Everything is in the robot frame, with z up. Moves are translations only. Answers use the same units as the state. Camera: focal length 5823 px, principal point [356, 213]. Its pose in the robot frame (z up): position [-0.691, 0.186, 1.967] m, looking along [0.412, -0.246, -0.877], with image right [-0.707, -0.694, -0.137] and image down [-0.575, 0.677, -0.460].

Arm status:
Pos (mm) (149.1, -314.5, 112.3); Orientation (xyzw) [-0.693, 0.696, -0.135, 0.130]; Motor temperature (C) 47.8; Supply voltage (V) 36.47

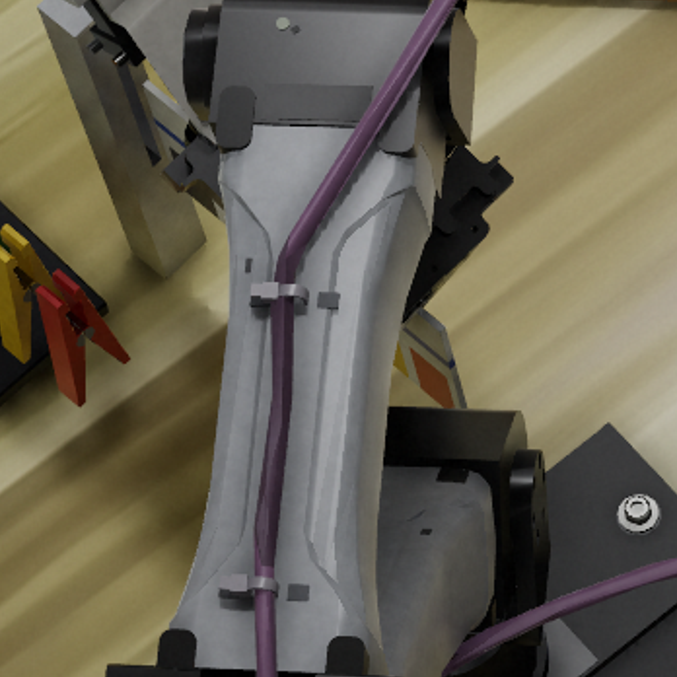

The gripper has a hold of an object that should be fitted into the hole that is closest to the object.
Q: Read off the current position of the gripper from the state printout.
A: (149.1, -314.5, 112.3)
